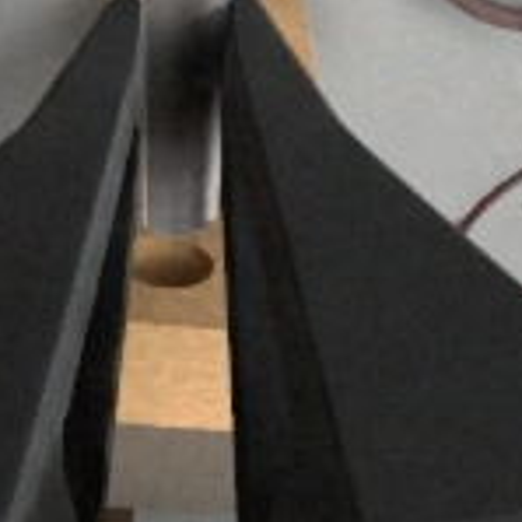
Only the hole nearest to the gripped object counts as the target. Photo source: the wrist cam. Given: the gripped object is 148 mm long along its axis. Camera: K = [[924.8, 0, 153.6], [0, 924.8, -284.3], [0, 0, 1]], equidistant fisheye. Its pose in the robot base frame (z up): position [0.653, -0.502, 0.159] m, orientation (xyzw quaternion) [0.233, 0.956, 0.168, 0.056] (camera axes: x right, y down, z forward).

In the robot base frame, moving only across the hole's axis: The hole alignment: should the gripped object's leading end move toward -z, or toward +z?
+z
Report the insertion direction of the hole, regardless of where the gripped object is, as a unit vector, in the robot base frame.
[0.59, 0.80, 0.00]
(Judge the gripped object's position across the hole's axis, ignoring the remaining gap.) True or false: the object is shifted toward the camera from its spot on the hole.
False
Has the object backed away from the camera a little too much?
Yes
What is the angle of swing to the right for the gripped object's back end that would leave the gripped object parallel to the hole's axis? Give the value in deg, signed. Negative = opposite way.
7
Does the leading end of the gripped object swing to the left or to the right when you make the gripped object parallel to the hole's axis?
Left
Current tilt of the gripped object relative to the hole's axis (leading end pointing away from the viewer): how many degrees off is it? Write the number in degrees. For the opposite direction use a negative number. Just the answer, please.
7
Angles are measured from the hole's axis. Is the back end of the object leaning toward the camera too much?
Yes
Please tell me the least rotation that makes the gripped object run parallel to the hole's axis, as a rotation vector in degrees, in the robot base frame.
[4, -3, -9]
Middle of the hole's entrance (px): (164, 261)
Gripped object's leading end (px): (176, 226)
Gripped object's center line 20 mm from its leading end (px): (178, 145)
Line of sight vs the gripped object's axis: 33°
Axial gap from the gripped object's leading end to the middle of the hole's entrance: 7 mm
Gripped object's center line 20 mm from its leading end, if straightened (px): (201, 137)
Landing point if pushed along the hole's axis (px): (169, 251)
